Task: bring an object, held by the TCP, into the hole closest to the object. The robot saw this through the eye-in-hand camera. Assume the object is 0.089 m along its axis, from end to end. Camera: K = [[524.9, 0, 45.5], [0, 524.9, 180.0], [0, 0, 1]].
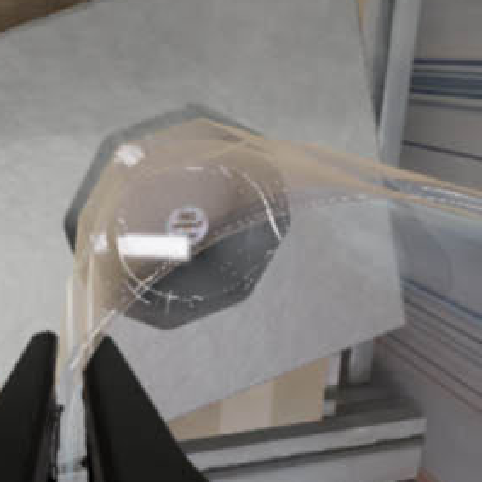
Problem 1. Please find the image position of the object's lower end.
x=184, y=221
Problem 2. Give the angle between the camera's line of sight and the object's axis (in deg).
26°
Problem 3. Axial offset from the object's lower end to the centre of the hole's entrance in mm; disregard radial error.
8.2 mm
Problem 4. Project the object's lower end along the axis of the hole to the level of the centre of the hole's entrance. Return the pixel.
x=174, y=213
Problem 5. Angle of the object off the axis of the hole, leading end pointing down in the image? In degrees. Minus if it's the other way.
-3
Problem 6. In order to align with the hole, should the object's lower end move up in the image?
no
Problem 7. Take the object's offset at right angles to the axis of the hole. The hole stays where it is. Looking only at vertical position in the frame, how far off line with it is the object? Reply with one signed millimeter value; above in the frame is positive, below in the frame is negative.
+3.4 mm
